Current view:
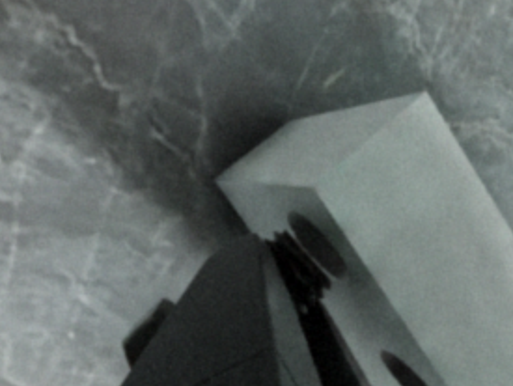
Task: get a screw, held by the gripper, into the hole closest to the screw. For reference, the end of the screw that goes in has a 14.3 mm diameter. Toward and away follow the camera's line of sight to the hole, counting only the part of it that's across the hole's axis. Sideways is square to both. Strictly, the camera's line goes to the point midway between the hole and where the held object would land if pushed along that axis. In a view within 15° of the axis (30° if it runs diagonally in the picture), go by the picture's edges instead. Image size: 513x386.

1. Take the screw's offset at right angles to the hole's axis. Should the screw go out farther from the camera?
Yes

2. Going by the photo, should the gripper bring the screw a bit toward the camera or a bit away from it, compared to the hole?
A bit away from the camera, 2 mm.

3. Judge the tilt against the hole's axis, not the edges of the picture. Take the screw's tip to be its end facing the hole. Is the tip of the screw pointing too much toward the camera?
Yes

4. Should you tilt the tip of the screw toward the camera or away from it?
away

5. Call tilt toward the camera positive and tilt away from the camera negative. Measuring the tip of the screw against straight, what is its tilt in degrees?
+15°
